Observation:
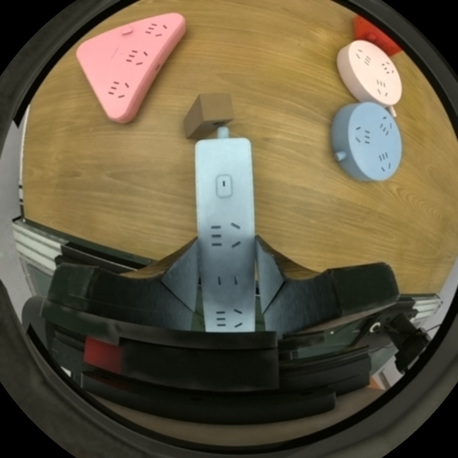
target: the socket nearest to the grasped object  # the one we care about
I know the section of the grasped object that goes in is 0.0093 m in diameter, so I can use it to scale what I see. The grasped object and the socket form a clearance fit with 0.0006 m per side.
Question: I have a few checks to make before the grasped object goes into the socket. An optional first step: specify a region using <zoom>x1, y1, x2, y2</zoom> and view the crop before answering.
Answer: <zoom>160, 80, 260, 180</zoom>
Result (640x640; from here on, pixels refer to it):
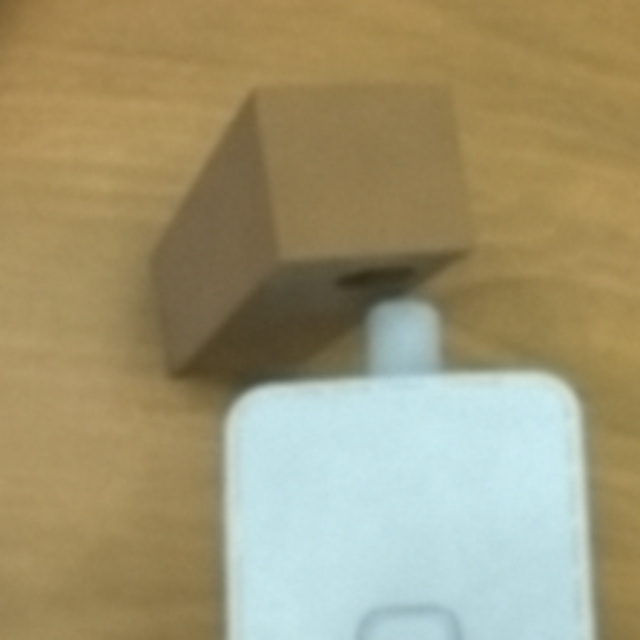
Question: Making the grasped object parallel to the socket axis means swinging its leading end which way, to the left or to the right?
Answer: left
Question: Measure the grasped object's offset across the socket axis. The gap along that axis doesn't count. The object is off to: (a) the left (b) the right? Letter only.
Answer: b
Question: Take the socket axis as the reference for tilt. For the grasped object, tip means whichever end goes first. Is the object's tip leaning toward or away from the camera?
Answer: It's leaning away from the camera.
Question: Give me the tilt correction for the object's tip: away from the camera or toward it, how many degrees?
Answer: Toward the camera, 14°
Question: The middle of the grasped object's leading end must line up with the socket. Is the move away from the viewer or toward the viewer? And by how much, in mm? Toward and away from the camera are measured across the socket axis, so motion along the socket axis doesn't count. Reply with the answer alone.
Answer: 9.0 mm toward
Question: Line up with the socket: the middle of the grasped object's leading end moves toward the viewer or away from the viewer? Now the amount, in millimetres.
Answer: 9.0 mm toward
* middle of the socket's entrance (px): (374, 276)
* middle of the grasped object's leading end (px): (402, 313)
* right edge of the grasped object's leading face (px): (437, 311)
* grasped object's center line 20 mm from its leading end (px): (406, 451)
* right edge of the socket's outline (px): (416, 270)
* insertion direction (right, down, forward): [-0.15, -0.93, -0.33]
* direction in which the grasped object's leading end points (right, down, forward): [-0.04, -1.00, -0.09]
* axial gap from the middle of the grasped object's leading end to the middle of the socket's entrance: 3.6 mm
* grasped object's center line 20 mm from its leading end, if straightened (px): (424, 456)
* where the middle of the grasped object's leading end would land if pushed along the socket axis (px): (397, 287)
